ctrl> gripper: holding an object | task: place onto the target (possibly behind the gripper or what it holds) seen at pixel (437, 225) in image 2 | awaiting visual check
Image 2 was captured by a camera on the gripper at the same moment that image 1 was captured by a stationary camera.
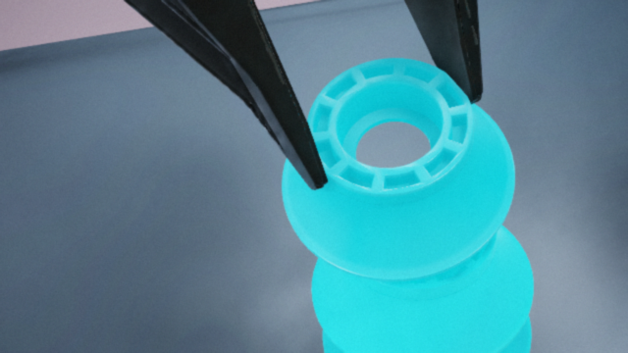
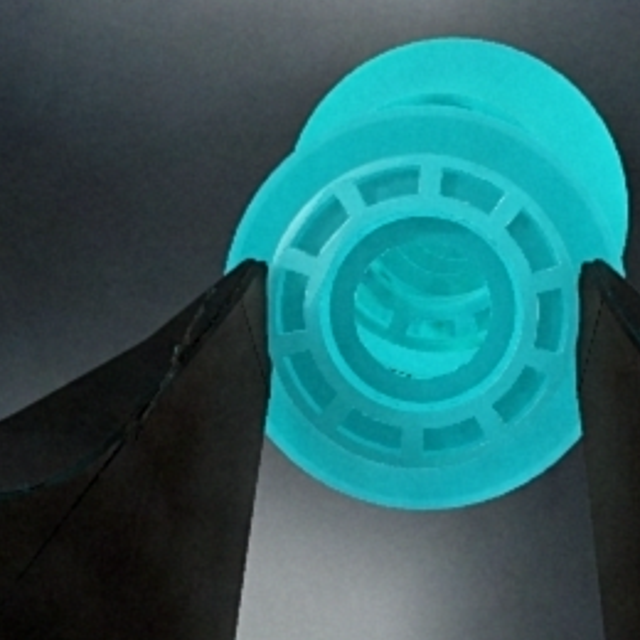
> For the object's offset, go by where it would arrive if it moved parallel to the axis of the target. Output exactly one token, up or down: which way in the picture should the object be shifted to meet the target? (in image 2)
up
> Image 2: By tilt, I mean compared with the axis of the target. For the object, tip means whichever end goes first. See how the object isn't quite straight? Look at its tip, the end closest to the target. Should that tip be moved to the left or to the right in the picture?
Right
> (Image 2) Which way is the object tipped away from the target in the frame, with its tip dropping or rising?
dropping
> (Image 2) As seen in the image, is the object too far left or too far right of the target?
Too far left
